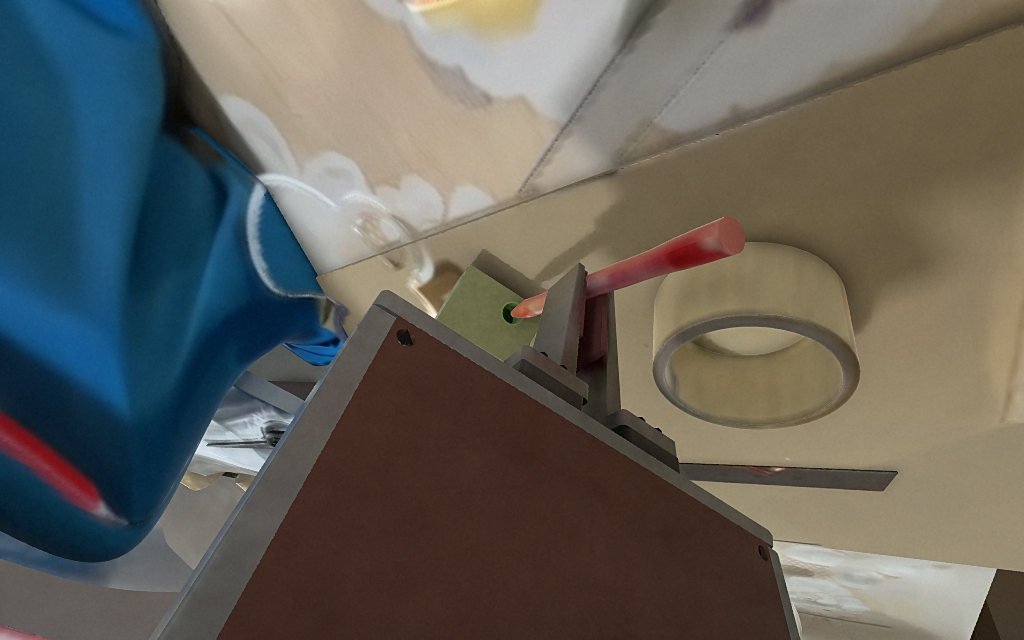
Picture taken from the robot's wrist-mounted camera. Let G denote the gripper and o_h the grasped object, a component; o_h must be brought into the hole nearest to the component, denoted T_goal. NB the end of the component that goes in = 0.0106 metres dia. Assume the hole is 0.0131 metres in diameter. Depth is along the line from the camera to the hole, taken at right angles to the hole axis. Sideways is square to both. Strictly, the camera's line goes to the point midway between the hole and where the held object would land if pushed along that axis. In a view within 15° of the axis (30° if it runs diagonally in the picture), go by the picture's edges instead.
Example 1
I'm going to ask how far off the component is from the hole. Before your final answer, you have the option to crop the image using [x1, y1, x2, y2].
[460, 280, 560, 380]
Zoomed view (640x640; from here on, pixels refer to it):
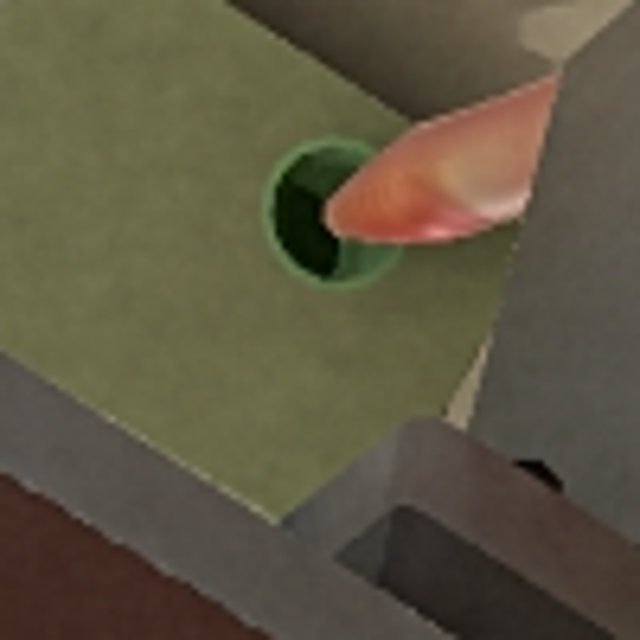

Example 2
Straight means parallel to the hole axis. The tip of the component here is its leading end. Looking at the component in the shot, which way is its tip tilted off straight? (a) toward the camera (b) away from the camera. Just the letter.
a

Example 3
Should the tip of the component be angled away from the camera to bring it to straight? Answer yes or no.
yes
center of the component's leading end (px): [344, 215]
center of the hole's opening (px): [337, 213]
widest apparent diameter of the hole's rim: 138 px
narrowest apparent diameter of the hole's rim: 128 px
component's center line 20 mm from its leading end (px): [443, 179]
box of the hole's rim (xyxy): [271, 147, 401, 280]
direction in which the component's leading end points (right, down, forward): [-0.44, 0.15, 0.89]
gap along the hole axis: 4.3 mm
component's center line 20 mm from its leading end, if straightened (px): [412, 182]
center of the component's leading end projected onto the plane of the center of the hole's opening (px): [331, 222]
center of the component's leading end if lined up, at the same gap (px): [350, 206]
